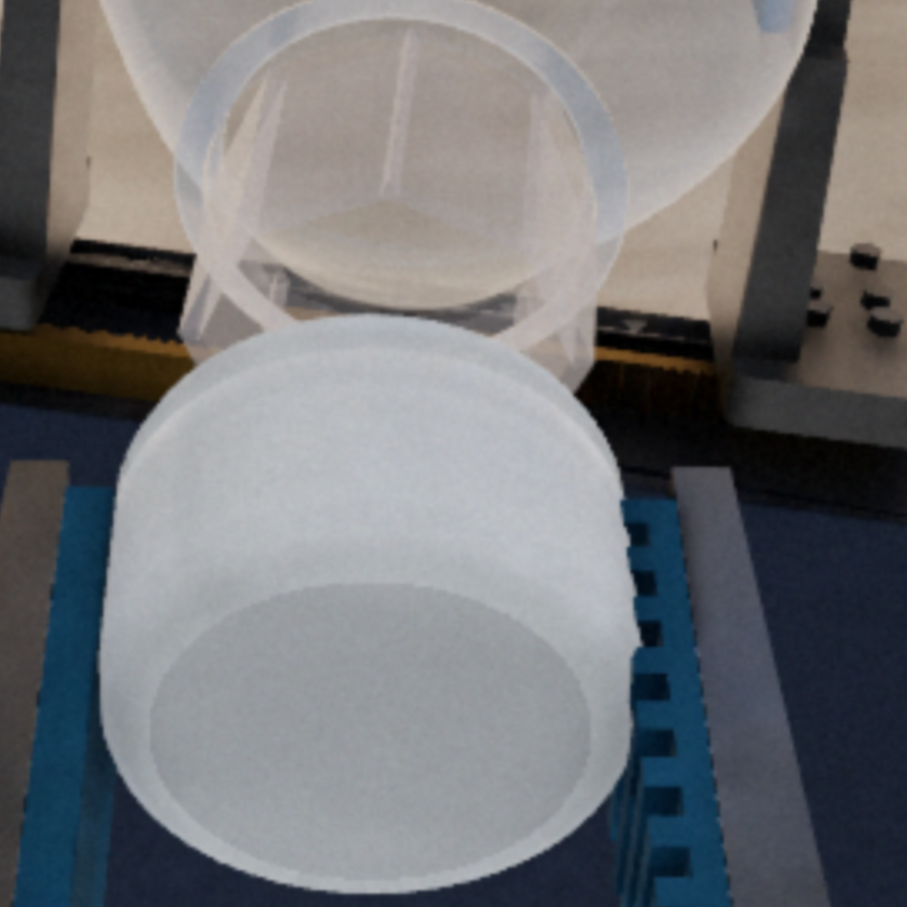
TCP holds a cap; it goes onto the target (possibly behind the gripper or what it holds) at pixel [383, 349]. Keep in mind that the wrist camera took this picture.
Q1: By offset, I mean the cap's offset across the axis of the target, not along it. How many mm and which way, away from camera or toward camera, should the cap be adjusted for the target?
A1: 5.9 mm toward the camera.

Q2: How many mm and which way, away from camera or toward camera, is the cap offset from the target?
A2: 5.9 mm away from the camera.

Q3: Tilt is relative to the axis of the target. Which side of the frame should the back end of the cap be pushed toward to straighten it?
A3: Left

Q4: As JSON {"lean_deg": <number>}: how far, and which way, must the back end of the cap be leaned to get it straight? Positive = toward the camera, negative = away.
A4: {"lean_deg": -2}

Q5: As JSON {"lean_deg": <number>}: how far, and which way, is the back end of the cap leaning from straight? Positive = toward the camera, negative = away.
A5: {"lean_deg": 2}
